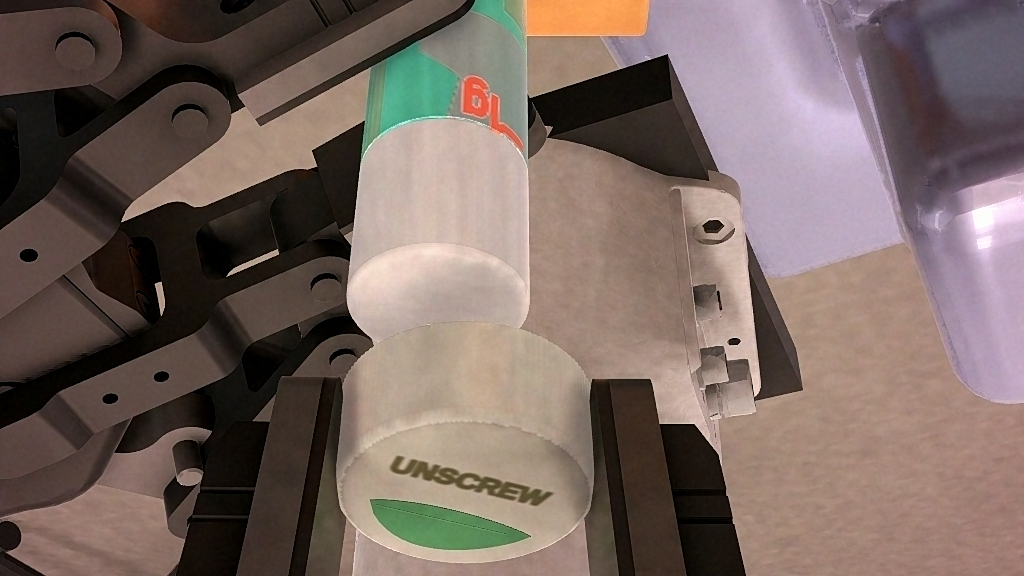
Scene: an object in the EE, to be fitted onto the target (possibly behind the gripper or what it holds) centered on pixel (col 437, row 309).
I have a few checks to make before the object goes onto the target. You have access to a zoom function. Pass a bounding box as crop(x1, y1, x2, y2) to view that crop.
crop(280, 156, 700, 576)
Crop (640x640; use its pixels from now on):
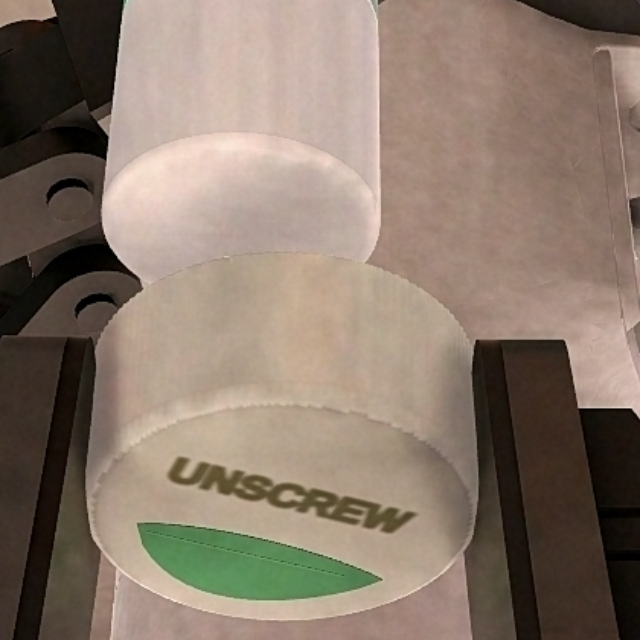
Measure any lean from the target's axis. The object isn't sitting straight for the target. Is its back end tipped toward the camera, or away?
Toward
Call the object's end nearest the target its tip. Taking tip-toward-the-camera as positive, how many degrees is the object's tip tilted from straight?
-5.4 degrees
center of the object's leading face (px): x=284, y=378
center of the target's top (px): x=240, y=233
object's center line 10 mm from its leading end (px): x=283, y=478
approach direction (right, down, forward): [0.01, -0.78, 0.62]
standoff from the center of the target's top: 14.9 mm
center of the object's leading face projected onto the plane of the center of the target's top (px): x=289, y=235
